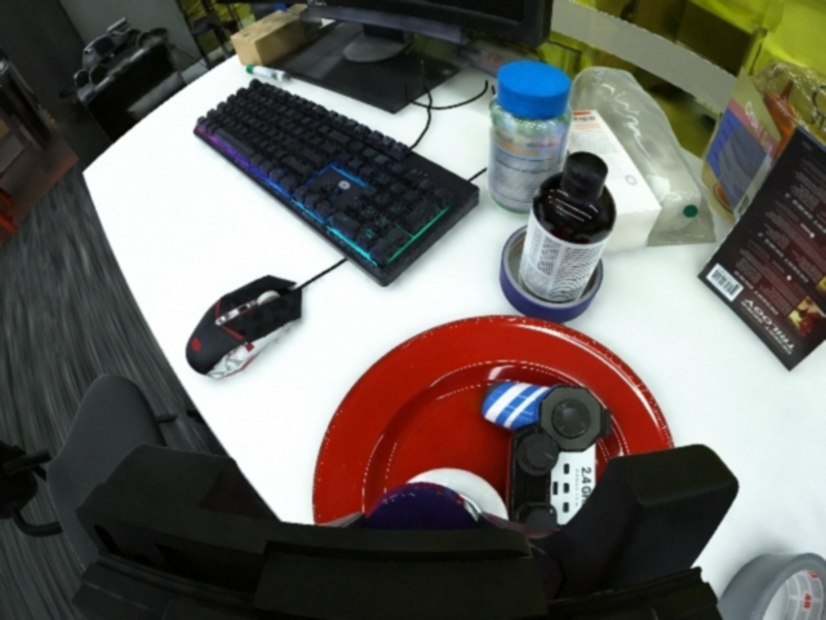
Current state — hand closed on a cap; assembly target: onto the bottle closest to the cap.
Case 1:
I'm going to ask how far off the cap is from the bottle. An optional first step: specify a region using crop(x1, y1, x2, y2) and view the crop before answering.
crop(250, 360, 510, 620)
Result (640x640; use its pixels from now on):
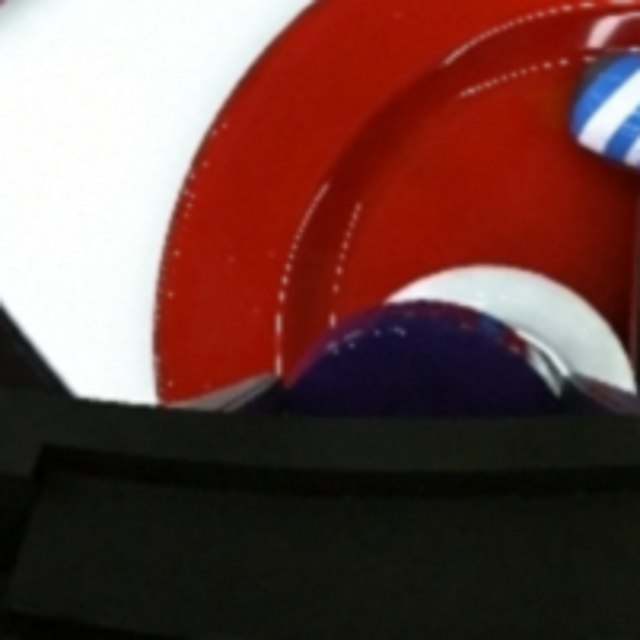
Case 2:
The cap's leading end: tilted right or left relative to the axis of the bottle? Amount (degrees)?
Unclear from this view: somewhere between 24 degrees left and 13 degrees right. A closer look or another angle would help.
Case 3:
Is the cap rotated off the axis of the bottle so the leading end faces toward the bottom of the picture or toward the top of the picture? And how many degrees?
Can't tell exactly from this view: probably between 38 degrees up and 2 degrees up. I'd look again from closer, or from another side.
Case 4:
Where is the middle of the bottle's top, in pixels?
(478, 421)
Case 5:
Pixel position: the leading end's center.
(420, 430)
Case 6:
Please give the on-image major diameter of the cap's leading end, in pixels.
282 px
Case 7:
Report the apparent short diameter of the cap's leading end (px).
247 px
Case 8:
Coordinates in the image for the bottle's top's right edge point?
(590, 417)
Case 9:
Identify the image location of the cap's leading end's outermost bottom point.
(420, 548)
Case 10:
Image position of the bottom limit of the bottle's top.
(479, 526)
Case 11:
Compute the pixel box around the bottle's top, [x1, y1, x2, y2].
[370, 315, 589, 525]
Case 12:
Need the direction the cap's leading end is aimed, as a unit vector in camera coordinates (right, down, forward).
[0.02, 0.18, 0.98]
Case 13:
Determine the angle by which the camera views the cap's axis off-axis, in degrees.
22 degrees
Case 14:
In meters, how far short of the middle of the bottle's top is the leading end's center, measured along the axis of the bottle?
Can't tell exactly when looking along the axis: probably 0.007 to 0.026 m. A look from the side would help.
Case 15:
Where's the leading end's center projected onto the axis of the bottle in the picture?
(476, 426)
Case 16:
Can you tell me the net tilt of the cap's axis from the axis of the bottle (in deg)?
18 degrees
